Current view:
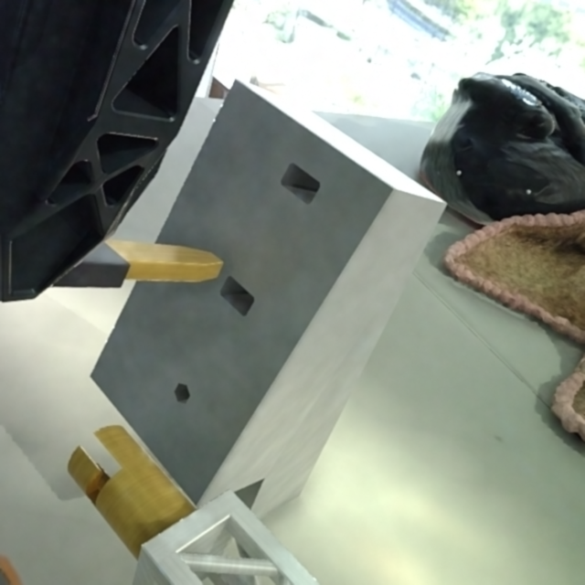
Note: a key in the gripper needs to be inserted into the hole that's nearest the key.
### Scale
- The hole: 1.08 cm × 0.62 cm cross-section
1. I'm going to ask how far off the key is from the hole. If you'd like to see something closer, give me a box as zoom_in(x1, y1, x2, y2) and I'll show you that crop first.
zoom_in(90, 180, 280, 370)
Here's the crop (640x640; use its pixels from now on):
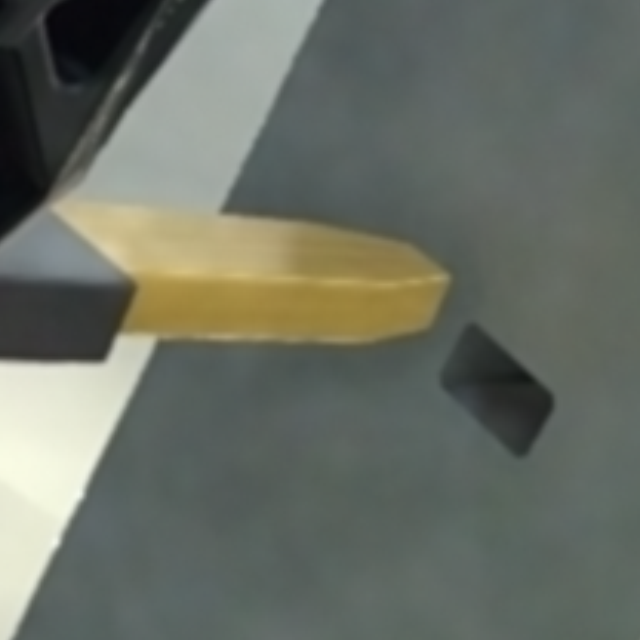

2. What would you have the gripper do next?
Twist the key 4.5° clockwise, as seen from its back end. Shift the key 8 mm down in the image and 2 mm closer to the camera. Then slide it straight in.

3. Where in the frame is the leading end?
[419, 287]

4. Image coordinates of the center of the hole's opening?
[496, 390]

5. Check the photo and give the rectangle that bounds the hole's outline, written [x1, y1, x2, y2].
[435, 317, 559, 463]

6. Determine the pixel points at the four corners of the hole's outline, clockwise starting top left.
[470, 317], [559, 399], [522, 463], [435, 381]

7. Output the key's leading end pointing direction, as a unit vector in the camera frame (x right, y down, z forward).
[0.54, 0.00, 0.84]

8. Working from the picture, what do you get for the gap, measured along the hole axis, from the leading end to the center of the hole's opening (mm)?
6 mm

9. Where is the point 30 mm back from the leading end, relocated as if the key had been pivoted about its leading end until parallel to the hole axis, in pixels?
[108, 279]

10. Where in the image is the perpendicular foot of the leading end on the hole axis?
[443, 392]

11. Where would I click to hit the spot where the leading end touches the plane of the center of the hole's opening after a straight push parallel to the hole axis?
[472, 289]
